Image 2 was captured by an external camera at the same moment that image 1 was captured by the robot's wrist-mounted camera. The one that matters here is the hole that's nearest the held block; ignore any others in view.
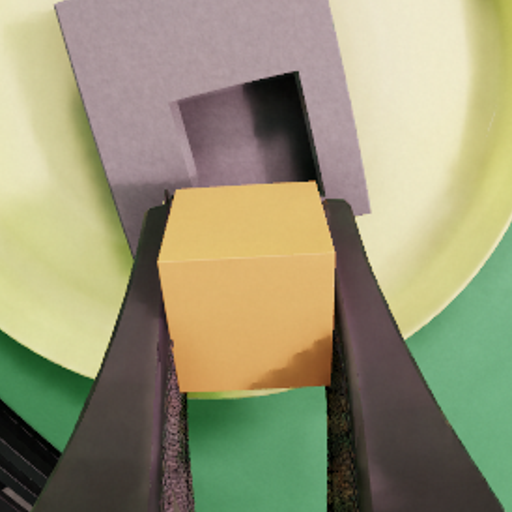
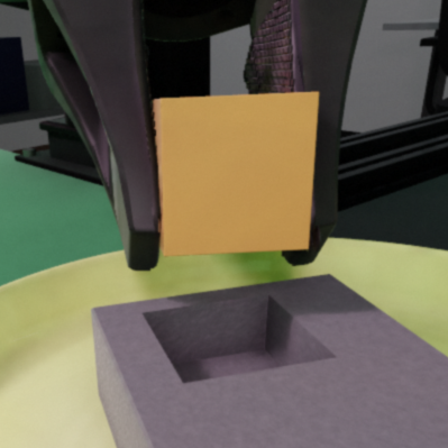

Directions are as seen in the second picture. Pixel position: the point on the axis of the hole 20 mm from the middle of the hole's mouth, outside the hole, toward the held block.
(234, 241)
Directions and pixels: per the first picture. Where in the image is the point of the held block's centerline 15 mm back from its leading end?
(250, 284)
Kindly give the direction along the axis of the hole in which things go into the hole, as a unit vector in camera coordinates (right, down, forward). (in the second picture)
[0.05, 0.88, 0.48]
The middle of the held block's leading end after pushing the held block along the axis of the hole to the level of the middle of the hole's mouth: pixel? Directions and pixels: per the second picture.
(221, 296)
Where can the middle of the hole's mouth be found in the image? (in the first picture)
(249, 150)
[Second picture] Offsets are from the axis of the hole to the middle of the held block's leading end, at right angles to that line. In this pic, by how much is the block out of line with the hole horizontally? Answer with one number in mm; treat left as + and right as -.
+2 mm
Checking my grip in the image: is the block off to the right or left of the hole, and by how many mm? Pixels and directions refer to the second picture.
Left, 2 mm
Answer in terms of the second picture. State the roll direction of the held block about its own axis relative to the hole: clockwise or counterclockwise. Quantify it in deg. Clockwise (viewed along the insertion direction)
10 deg clockwise
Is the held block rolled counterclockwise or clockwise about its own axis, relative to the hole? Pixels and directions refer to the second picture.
Clockwise
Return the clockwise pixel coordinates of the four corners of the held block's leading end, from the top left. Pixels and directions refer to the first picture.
(175, 189), (315, 181), (315, 298), (191, 305)
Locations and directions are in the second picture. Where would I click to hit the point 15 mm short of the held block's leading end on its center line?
(223, 169)
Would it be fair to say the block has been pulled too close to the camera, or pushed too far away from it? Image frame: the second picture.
pushed
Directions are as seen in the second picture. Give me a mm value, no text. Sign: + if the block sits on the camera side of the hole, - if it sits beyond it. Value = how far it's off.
-19
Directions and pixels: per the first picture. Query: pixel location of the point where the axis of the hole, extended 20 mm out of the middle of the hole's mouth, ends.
(251, 171)
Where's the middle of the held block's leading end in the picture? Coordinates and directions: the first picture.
(249, 246)
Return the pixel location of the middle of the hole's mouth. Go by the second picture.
(231, 333)
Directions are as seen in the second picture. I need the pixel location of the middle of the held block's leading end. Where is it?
(222, 238)
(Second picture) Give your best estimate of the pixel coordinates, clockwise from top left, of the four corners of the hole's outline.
(141, 312), (268, 294), (337, 357), (183, 383)
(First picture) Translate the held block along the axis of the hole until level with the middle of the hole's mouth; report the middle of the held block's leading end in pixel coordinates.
(248, 224)
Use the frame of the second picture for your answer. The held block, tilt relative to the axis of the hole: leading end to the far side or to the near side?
Near side
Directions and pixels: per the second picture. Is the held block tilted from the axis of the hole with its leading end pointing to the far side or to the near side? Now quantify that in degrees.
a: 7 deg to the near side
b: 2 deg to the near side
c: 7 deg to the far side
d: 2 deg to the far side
a
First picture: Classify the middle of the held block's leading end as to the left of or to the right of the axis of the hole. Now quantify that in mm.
1 mm left
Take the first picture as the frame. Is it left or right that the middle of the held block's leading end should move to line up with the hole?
Right
